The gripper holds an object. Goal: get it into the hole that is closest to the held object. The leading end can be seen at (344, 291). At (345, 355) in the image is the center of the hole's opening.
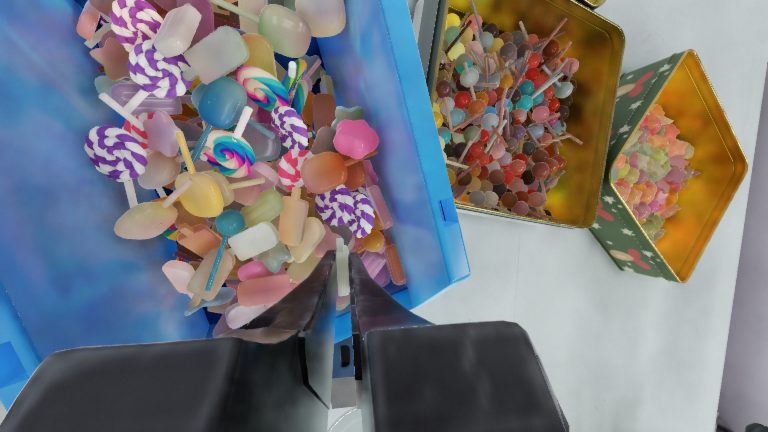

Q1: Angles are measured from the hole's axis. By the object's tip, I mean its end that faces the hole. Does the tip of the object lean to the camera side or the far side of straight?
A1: It leans to the camera side, by 8°.
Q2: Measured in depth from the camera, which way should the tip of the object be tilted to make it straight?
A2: Away from the camera
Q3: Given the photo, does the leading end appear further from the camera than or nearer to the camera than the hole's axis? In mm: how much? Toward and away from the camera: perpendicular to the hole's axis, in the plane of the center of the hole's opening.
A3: further, 1 mm
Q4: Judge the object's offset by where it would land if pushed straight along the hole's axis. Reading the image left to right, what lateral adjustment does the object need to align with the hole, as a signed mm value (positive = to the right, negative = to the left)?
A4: -2 mm
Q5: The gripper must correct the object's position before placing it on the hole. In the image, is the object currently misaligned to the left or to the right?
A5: To the right
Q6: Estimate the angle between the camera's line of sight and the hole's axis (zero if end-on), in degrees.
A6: 32 degrees
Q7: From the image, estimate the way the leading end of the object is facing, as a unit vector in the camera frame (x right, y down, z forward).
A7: [-0.02, 0.92, 0.39]
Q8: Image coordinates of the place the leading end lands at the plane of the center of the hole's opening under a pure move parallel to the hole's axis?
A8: (347, 353)
